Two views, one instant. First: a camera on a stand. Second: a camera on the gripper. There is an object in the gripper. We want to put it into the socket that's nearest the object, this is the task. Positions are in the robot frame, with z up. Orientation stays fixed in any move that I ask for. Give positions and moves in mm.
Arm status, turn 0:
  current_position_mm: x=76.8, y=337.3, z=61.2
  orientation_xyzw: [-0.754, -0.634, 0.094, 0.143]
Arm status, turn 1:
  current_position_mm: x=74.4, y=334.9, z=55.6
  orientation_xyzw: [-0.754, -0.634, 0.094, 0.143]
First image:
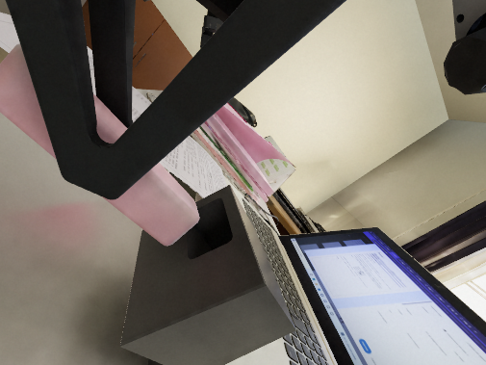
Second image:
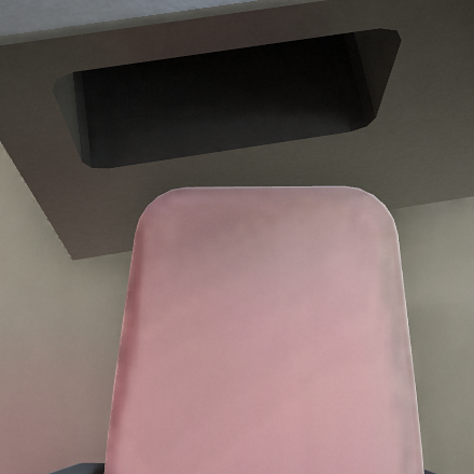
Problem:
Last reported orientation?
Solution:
[-0.754, -0.634, 0.094, 0.143]

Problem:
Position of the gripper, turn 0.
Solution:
x=76.8, y=337.3, z=61.2
